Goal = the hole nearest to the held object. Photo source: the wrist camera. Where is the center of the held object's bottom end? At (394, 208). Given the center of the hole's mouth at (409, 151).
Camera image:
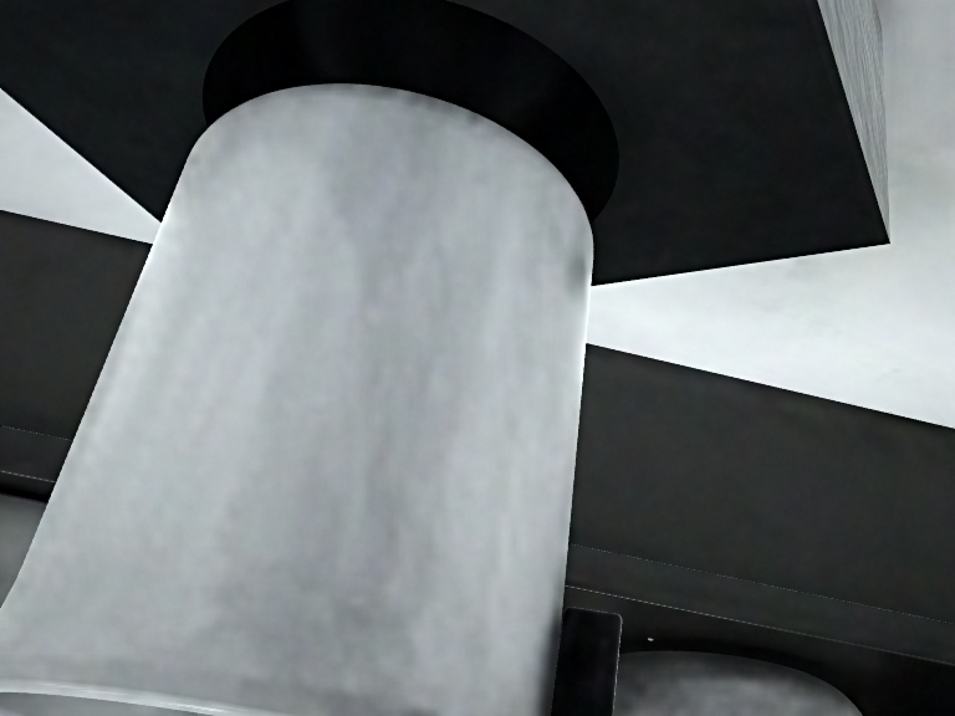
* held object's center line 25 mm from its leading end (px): (362, 347)
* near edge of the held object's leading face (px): (422, 84)
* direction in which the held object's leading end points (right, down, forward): [0.16, -0.88, 0.45]
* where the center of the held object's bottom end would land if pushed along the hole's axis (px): (410, 139)
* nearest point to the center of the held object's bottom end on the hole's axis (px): (394, 219)
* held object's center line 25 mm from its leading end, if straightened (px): (363, 346)
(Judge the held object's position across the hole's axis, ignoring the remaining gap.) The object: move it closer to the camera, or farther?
Farther
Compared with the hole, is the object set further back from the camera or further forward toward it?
Further forward
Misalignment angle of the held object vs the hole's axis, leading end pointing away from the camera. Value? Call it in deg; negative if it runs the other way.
-1
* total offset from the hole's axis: 0.31 cm
